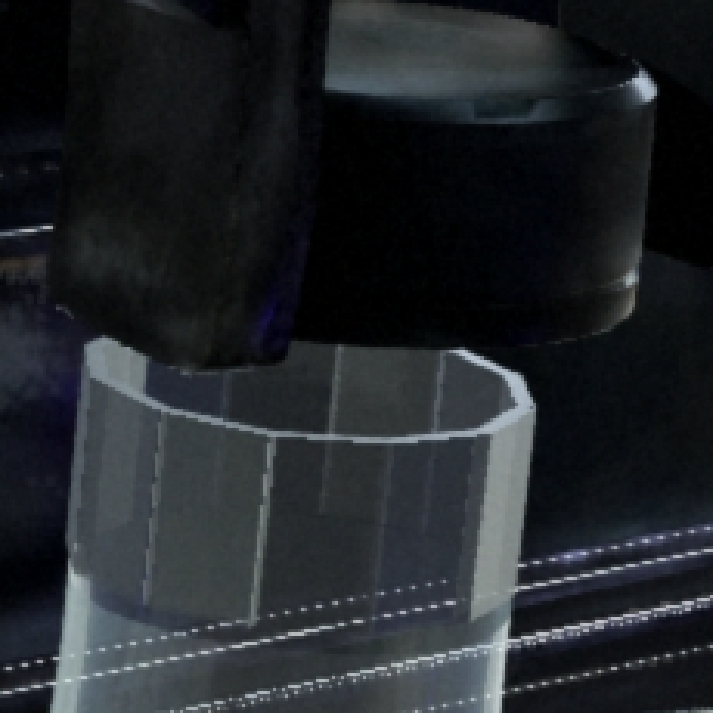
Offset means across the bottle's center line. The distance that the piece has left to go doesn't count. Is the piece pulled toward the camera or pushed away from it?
pushed

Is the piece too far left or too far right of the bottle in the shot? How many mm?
Right, 4 mm

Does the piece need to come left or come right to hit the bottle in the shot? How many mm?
Left, 4 mm

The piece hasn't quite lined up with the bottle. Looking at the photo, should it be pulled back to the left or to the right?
It should be pulled back to the left.
